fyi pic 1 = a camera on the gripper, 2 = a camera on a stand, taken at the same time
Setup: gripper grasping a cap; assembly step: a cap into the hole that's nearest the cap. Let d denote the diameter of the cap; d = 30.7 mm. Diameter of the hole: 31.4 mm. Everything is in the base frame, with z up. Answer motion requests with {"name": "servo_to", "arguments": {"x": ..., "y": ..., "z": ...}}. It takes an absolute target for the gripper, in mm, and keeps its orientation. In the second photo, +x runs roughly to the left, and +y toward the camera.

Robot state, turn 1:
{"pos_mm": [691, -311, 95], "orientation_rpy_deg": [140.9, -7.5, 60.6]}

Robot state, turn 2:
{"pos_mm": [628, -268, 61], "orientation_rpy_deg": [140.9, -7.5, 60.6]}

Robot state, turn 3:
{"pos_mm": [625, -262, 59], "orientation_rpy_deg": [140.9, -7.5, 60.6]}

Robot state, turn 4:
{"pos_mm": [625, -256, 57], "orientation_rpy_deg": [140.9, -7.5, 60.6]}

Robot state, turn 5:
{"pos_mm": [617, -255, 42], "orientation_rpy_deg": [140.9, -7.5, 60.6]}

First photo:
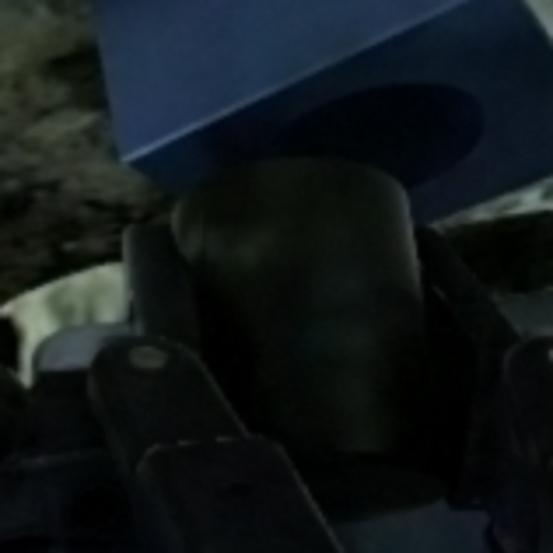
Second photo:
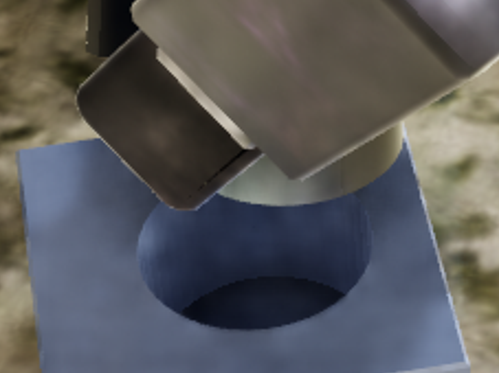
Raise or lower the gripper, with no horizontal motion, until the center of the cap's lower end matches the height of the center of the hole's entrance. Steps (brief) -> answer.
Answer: Now at [617, -255, 42]
Move by [0, 0, -8]
x: 617 + 0 = 617
y: -255 + 0 = -255
z: 42 - 8 = 34
Answer: {"name": "servo_to", "arguments": {"x": 617, "y": -255, "z": 34}}

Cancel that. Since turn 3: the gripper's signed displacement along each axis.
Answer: [-8, 7, -17]
